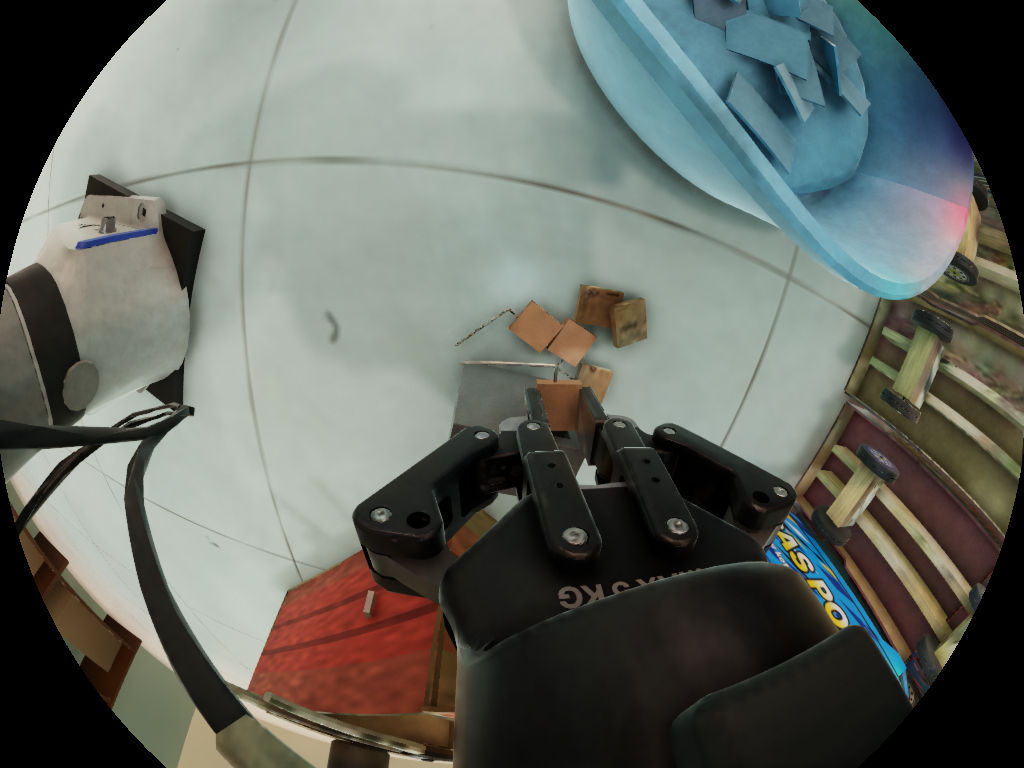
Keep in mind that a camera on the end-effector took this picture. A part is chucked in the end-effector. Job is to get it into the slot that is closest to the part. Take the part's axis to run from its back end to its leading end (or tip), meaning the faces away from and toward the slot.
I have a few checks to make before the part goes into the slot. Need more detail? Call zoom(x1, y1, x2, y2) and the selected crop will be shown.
zoom(490, 340, 620, 470)
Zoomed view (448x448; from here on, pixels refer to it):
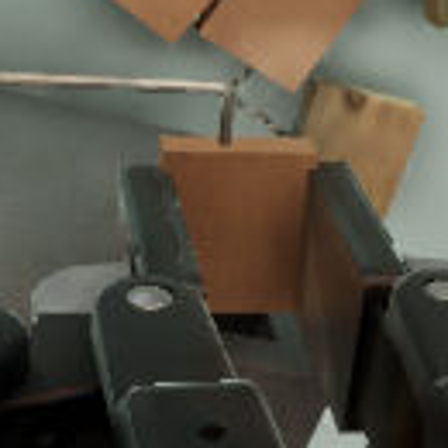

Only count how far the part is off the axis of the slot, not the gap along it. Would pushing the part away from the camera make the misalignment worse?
No

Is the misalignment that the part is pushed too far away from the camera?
No

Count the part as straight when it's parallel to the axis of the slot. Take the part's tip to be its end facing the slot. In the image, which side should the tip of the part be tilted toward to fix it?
Left
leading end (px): [224, 303]
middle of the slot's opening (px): [195, 310]
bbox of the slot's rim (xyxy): [114, 277, 277, 342]
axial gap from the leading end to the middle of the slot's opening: 4.8 mm
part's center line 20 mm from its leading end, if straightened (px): [271, 182]
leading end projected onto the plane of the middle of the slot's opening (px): [213, 330]
